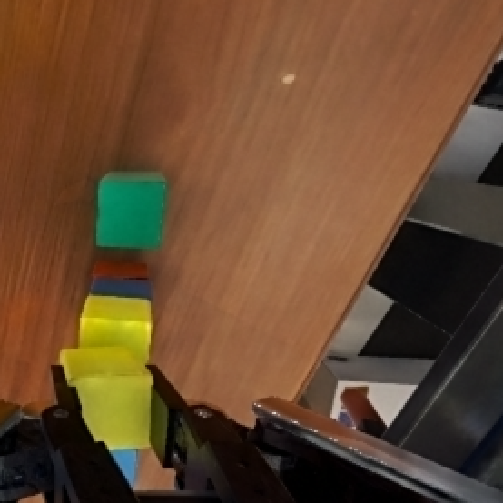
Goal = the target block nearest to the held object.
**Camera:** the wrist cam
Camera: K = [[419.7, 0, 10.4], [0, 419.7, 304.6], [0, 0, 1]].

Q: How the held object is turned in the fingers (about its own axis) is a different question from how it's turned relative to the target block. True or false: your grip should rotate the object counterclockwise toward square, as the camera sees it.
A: False
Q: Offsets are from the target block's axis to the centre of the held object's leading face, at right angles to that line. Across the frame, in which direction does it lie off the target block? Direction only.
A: left
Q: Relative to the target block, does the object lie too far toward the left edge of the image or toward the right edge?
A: It lies too far toward the left edge.
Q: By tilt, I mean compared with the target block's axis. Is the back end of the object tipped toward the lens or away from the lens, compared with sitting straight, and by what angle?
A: Toward the lens, 10°
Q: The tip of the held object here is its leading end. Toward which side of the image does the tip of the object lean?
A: Left
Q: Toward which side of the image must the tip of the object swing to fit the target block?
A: Right
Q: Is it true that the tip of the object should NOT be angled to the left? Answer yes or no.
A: yes
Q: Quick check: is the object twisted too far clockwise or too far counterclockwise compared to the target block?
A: counterclockwise
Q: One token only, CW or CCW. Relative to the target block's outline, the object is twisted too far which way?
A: CCW
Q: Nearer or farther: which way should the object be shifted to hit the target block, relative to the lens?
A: Farther
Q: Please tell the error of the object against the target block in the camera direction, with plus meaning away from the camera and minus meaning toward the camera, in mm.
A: -5.7 mm
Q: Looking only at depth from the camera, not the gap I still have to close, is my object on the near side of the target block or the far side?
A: It's on the near side.
